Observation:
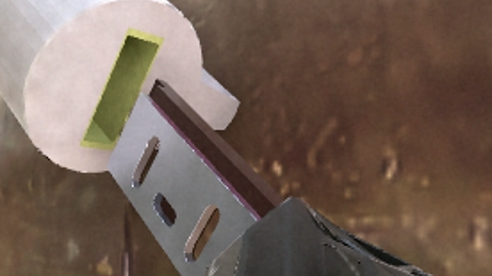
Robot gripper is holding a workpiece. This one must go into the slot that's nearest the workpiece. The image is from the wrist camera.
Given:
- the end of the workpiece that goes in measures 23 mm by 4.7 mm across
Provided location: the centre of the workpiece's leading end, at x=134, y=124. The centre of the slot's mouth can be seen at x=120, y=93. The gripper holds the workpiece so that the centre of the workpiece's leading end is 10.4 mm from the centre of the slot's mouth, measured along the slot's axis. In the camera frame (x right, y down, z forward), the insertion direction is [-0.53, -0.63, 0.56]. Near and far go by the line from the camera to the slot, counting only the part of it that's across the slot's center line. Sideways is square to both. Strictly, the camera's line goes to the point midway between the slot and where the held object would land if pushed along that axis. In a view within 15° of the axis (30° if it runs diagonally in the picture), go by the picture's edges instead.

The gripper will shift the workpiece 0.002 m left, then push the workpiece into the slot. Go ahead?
Not yet. That move goes the wrong way. Tilt the workpiece's tail end 8° farther from the camera, pivoting on its leading end. Turn it 2° counterclockwise, as seen from its tail end. Move the workpiece 0.002 m right. Then slide it straight in.
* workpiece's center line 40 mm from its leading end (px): x=222, y=231
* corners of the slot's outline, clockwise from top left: x=127, y=34, x=159, y=44, x=113, y=144, x=81, y=140
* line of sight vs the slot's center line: 41°
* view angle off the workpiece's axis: 37°
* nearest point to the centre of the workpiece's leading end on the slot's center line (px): x=141, y=117
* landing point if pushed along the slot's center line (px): x=114, y=100
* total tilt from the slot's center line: 8°
